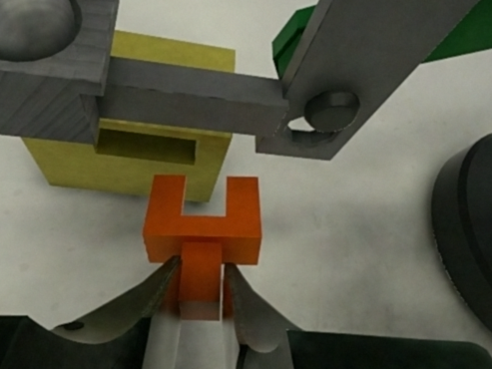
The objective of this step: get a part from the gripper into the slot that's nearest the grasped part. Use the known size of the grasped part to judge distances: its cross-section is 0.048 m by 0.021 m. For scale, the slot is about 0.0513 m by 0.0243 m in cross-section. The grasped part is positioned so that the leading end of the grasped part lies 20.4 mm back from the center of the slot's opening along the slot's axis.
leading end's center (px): [206, 191]
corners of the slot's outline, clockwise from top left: [87, 126], [199, 140], [194, 165], [95, 153]
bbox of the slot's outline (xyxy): [87, 126, 199, 165]
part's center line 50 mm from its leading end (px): [200, 282]
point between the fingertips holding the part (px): [201, 257]
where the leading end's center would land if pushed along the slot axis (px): [208, 154]
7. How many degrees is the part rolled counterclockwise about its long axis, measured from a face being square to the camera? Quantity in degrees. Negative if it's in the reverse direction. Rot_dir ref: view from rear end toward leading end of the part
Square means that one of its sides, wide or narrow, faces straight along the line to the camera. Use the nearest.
4
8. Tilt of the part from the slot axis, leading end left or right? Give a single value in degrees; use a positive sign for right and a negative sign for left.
2
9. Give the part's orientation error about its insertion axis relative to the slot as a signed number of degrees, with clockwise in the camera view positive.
-10°
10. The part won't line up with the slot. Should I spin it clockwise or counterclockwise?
Spin it 10° clockwise.
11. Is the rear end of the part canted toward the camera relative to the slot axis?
yes
